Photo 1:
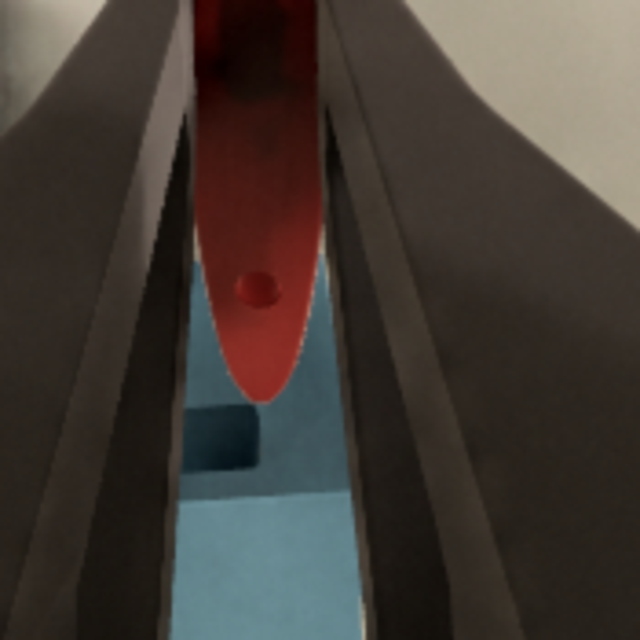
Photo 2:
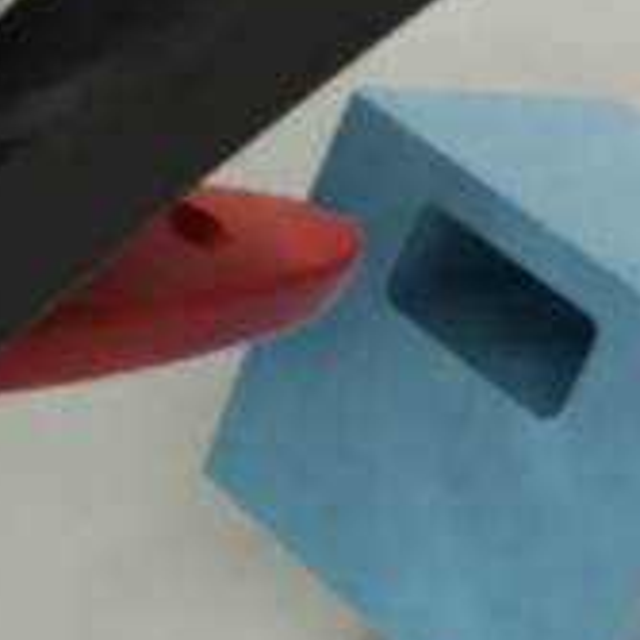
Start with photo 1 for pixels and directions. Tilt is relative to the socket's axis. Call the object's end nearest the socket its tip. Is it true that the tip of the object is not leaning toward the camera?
Yes
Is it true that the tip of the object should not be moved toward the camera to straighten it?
No
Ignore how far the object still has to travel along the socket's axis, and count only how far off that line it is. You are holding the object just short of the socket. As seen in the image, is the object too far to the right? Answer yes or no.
Yes
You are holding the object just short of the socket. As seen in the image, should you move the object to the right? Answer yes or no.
No
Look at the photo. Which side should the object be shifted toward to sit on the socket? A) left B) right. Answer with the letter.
A
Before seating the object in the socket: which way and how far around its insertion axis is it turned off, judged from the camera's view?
clockwise 7°
